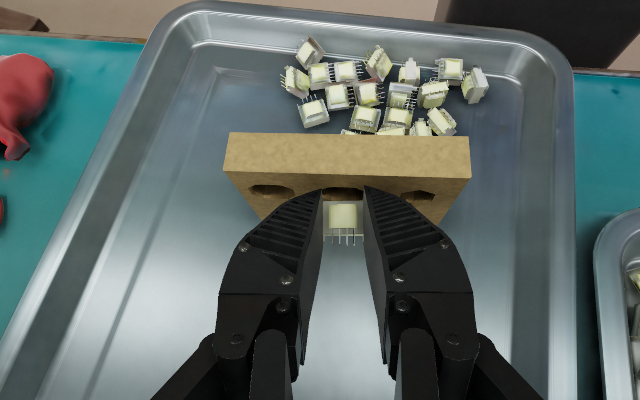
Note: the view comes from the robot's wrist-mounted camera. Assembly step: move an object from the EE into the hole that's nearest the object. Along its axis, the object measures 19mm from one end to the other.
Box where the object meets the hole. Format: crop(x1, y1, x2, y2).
crop(290, 170, 390, 270)
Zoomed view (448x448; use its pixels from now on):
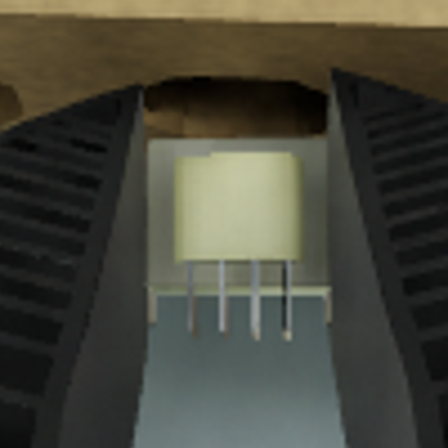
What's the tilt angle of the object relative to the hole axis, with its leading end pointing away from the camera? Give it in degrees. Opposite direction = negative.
-9.2
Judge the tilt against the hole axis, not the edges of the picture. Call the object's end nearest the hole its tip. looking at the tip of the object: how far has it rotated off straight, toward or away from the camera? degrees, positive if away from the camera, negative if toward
-9.2°
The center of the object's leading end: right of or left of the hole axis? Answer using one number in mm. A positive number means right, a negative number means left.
0.4
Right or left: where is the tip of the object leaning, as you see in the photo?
left
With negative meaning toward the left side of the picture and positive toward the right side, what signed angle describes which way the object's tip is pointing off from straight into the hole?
-3.4°
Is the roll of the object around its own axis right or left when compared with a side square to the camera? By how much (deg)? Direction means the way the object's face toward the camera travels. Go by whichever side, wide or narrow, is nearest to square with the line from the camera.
1.5° left
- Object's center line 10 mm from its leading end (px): (239, 245)
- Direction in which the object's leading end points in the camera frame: [0.01, -0.98, 0.21]
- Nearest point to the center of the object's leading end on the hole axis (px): (235, 143)
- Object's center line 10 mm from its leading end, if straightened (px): (233, 241)
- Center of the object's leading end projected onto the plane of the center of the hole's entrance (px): (240, 111)
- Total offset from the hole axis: 0.4 mm
